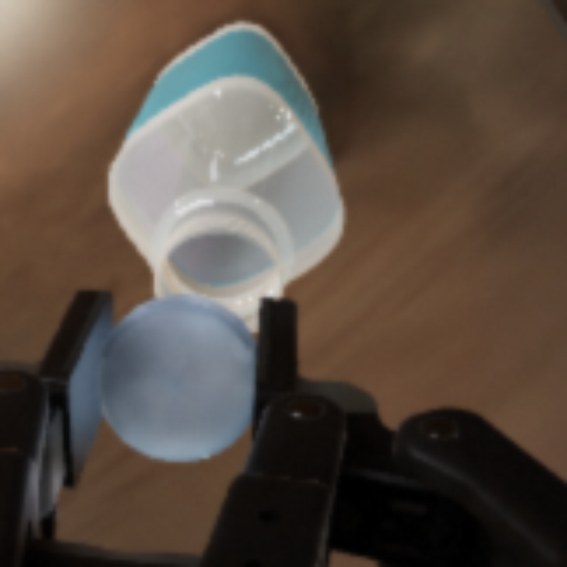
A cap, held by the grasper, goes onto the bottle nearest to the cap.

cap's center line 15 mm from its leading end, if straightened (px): (177, 412)
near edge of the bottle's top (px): (226, 228)
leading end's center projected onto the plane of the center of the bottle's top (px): (188, 336)
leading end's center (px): (183, 370)
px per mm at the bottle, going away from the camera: 4.3
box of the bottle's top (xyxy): [154, 228, 283, 342]
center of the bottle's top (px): (218, 287)

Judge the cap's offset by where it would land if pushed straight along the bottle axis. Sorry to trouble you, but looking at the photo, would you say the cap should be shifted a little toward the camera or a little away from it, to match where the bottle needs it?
toward

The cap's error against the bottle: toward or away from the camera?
Away

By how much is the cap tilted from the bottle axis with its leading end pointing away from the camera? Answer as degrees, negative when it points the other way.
22
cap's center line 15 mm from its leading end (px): (176, 383)
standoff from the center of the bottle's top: 13.6 mm
